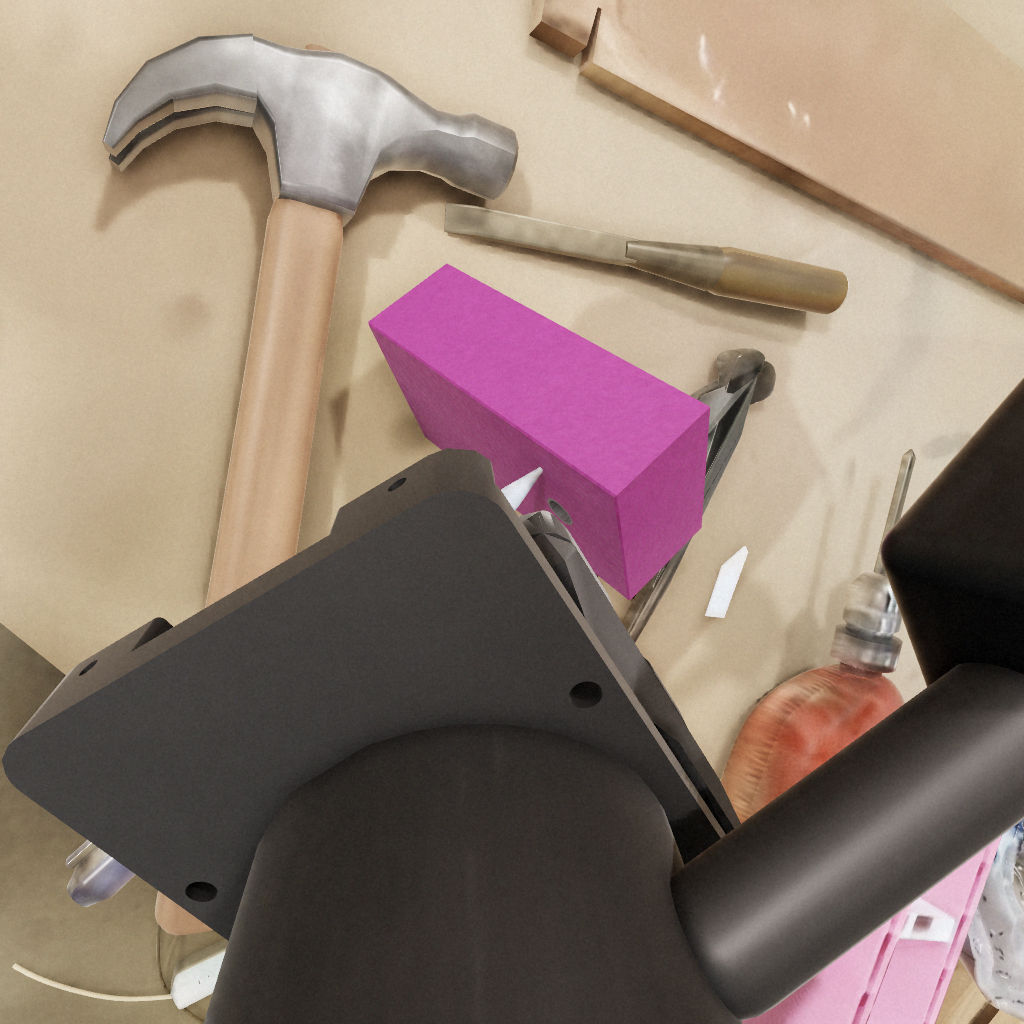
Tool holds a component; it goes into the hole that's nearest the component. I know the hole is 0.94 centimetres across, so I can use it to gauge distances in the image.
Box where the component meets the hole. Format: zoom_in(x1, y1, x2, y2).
zoom_in(490, 370, 680, 560)
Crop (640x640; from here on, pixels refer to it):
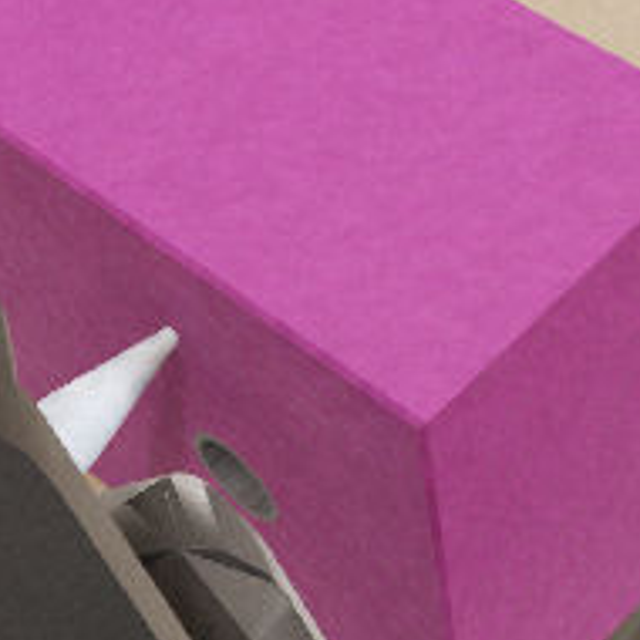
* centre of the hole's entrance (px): x=235, y=477
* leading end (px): x=171, y=334
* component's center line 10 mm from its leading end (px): x=95, y=405
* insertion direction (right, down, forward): [0.72, -0.65, 0.24]
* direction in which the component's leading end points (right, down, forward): [0.68, -0.64, 0.36]
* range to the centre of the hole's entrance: 20.4 cm

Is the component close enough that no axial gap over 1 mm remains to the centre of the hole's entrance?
yes
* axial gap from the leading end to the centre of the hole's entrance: 0.4 mm
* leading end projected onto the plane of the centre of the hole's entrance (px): x=175, y=331
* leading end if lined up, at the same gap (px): x=232, y=480

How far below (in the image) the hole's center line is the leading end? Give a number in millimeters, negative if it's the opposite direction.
-13.6

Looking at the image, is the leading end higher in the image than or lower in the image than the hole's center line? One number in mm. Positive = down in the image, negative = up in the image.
-13.6

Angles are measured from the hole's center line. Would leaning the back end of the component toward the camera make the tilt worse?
Yes

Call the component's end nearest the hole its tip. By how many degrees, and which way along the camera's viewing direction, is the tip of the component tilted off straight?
7° away from the camera

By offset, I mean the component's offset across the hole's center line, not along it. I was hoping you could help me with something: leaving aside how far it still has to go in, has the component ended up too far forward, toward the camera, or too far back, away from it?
forward
